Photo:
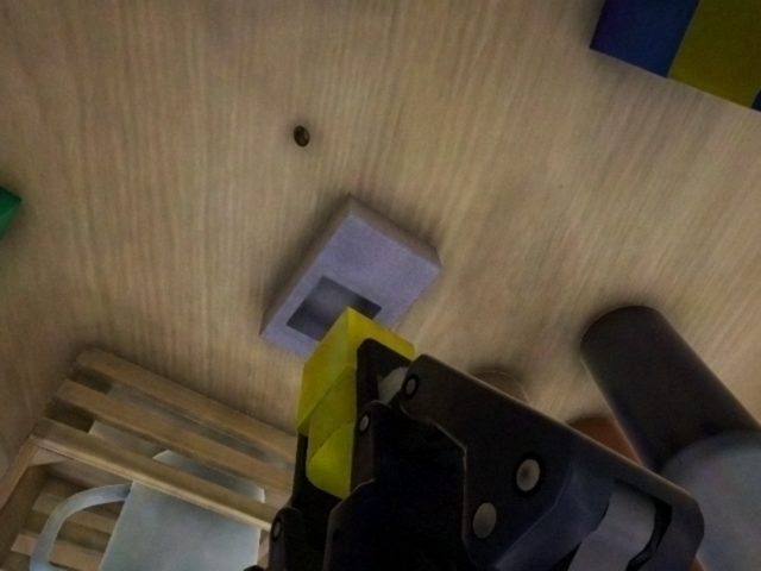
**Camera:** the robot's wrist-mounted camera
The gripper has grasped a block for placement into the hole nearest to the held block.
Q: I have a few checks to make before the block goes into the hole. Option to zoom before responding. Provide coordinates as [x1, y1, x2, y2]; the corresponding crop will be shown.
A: [210, 190, 490, 470]
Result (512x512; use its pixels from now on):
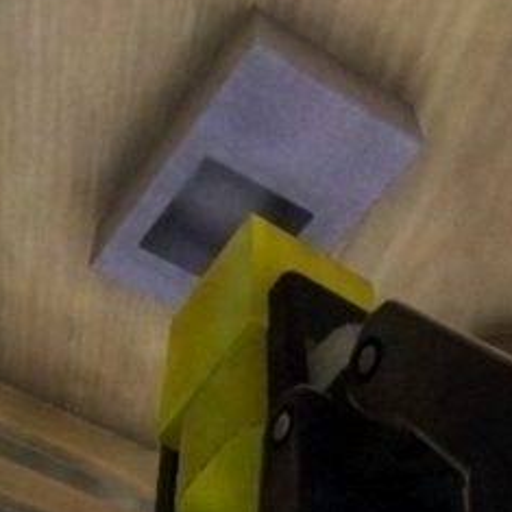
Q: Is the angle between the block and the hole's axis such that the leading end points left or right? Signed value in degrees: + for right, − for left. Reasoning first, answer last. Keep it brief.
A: Leading end at (271, 302)
10 mm back along its center line: (272, 329)
If it were straight, that would be at (273, 334)
The difference has a component of 0.4 px left
At about 4.96 px/mm, that's 0.4 / 4.96 = 0.1 mm
Its rear end leans asin(0.1 / 10) = 1° that way, so its leading end points right
=> 1
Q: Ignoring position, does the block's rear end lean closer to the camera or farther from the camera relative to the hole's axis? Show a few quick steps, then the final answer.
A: If it were straight, the block would be seen about 40° from end-on
It's seen about 33° from end-on
Its rear end leans 40 - 33 = 7° closer to the camera, so its leading end points farther from the camera
=> Closer
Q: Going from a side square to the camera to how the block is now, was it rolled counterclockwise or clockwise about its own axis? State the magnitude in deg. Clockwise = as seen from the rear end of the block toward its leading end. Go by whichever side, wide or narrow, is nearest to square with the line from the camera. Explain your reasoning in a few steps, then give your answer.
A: Across its leading end, its midline runs from (209, 267) to (331, 335)
Square to the camera, that would run from (198, 305) to (345, 299)
So it's rolled about 36° clockwise
=> Clockwise, 36°
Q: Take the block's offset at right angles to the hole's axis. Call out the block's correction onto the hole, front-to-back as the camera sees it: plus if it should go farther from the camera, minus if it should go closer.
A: +11.4 mm
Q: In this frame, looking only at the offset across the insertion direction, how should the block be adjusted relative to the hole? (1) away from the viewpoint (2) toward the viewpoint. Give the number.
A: 1
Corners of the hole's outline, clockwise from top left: (205, 154), (315, 215), (244, 299), (137, 245)
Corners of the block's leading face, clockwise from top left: (251, 211), (374, 284), (290, 384), (169, 320)
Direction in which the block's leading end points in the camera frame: [-0.06, -0.43, 0.90]
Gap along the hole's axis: 42.2 mm
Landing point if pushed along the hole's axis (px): (267, 192)
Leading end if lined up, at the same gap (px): (223, 343)
